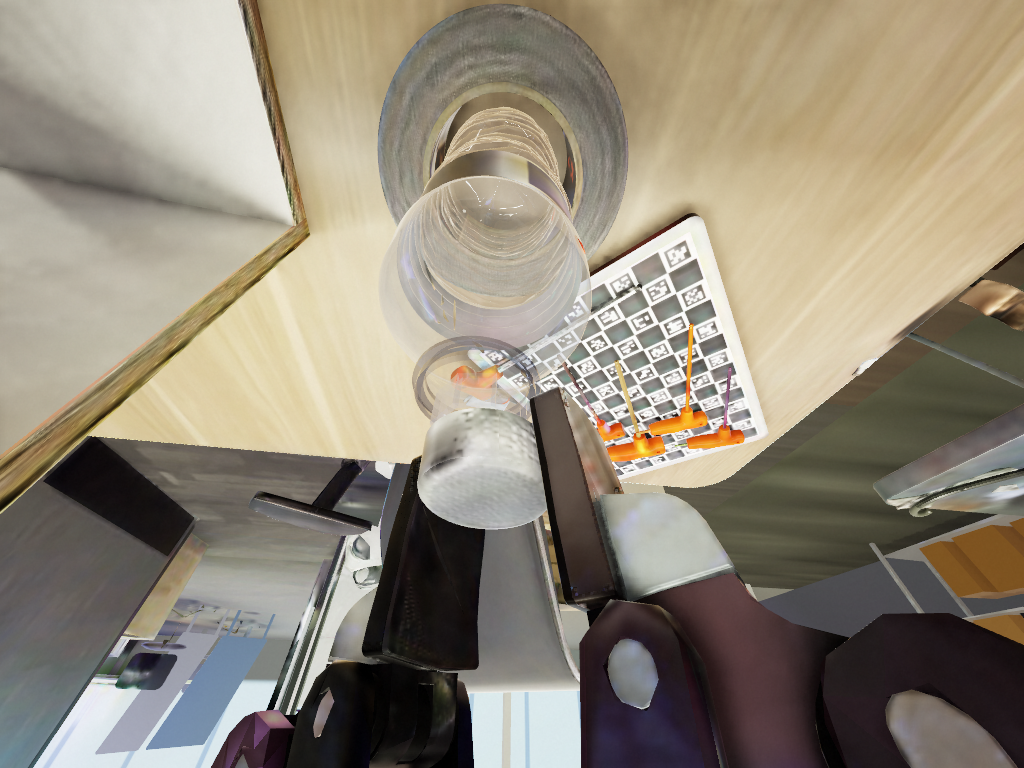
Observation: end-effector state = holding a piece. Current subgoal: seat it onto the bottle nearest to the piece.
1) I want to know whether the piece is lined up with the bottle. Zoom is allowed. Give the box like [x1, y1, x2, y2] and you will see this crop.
[370, 350, 550, 530]
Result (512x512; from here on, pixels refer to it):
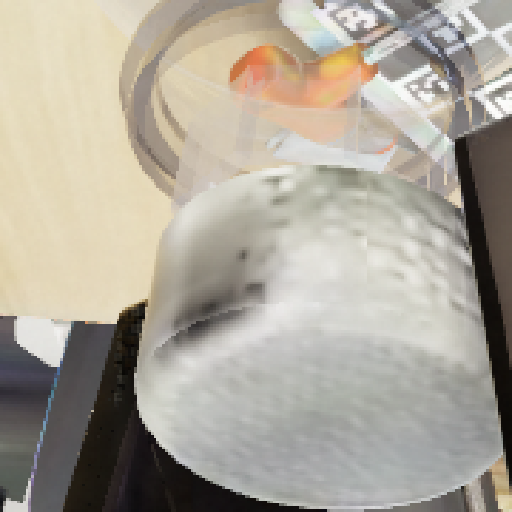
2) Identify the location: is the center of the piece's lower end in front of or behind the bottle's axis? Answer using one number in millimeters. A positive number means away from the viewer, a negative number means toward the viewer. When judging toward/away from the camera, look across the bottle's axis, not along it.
2.8
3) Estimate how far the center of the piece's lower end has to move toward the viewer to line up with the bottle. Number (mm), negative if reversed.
2.8
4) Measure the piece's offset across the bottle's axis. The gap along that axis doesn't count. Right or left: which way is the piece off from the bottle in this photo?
It's off to the right.
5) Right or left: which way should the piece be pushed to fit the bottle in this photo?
It should be pushed to the left.
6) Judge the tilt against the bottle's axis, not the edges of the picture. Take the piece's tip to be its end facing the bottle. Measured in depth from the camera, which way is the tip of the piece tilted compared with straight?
Away from the camera
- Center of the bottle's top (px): (315, 236)
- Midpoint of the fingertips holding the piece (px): (383, 267)
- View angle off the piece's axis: 53 deg
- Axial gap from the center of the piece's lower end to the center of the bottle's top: 2.4 mm
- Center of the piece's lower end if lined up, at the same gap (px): (312, 263)
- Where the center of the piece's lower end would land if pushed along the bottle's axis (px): (334, 260)
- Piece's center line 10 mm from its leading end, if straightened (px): (323, 412)
